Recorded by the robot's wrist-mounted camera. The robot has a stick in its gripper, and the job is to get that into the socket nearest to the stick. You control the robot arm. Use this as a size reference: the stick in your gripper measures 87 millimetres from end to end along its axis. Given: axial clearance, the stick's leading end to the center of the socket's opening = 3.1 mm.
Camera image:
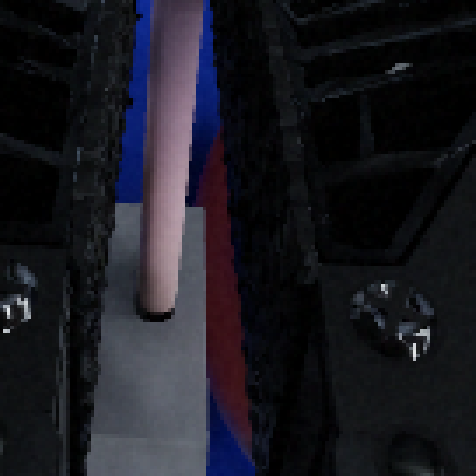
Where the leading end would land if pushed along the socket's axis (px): [156, 296]
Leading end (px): [157, 280]
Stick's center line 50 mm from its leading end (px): [173, 51]
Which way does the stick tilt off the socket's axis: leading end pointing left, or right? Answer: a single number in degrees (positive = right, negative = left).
-1
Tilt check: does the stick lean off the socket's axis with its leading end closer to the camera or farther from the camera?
Farther
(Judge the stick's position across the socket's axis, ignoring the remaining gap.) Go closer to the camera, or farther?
Farther.
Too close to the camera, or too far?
Too close.
